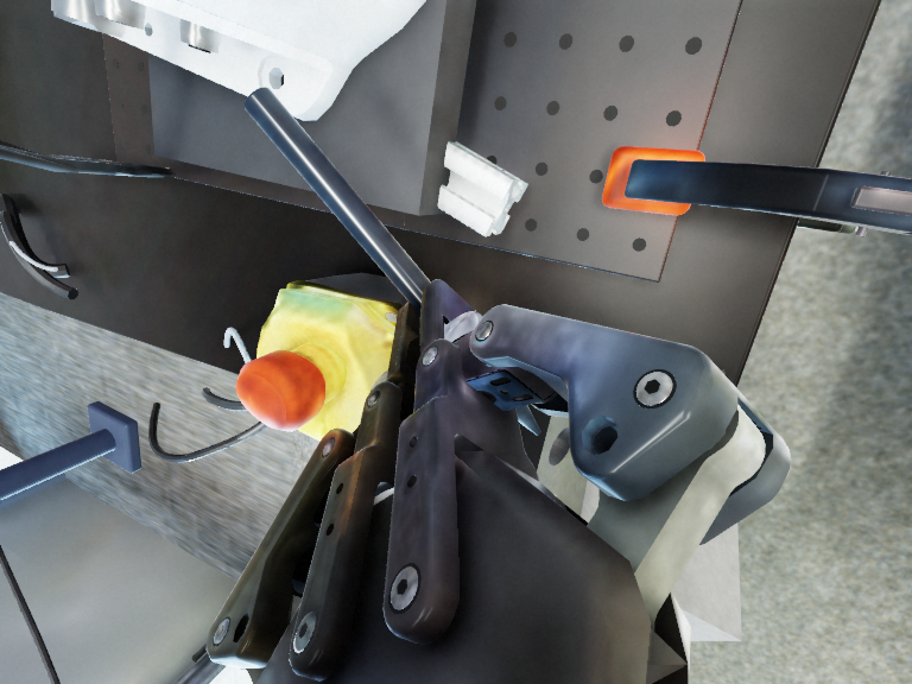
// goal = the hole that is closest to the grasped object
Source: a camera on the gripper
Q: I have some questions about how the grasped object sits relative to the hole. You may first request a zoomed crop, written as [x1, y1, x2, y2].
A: [480, 380, 600, 500]
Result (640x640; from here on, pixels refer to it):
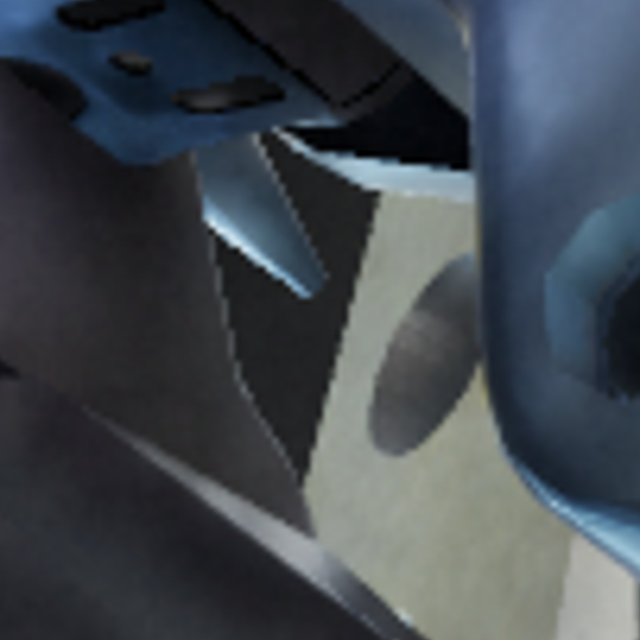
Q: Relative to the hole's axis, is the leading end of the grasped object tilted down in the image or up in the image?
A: down
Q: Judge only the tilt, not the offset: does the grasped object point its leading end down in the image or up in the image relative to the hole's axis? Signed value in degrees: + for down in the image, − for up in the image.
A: +20
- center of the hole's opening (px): [433, 352]
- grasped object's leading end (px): [316, 286]
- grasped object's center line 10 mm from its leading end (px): [225, 177]
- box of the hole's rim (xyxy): [368, 249, 500, 457]
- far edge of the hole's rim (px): [395, 331]
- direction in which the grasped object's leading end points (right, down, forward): [0.64, 0.75, 0.16]
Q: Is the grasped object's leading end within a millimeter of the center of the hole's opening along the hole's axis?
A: no
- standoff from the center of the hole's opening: 9.2 mm
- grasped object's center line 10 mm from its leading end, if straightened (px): [189, 216]
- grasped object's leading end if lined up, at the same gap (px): [317, 288]
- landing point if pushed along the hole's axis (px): [432, 350]
